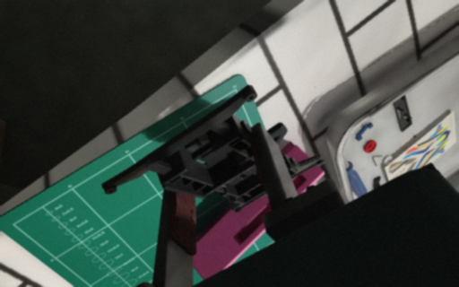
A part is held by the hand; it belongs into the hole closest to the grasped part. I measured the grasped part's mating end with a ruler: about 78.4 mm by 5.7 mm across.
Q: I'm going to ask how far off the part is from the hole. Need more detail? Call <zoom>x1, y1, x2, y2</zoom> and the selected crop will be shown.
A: <zoom>110, 17, 380, 287</zoom>
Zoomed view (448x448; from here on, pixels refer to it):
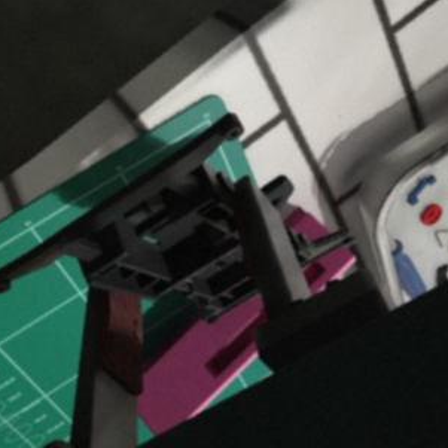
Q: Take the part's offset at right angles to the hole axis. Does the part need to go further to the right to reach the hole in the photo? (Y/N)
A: N
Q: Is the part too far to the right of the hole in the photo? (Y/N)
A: Y
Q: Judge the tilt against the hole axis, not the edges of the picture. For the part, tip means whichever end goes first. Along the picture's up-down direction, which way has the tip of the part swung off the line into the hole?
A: Downward
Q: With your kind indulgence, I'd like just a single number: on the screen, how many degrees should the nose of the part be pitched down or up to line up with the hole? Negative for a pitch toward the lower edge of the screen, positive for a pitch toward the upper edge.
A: +5°
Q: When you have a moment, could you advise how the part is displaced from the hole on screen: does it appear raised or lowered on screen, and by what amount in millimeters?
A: Raised, 17 mm
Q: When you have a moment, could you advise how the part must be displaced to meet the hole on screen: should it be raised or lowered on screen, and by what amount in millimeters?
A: Lowered, 17 mm
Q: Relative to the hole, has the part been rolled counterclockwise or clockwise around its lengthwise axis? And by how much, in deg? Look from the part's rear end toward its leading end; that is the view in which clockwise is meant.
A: clockwise, 15°
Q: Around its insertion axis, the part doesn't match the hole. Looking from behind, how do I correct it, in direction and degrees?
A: Counter-clockwise by 15°
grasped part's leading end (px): [279, 279]
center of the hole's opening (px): [264, 318]
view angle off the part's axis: 20°
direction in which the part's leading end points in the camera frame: [0.43, 0.25, 0.87]
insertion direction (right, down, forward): [0.27, 0.17, 0.95]
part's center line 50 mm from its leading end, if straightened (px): [259, 271]
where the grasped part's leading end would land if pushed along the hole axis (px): [292, 285]
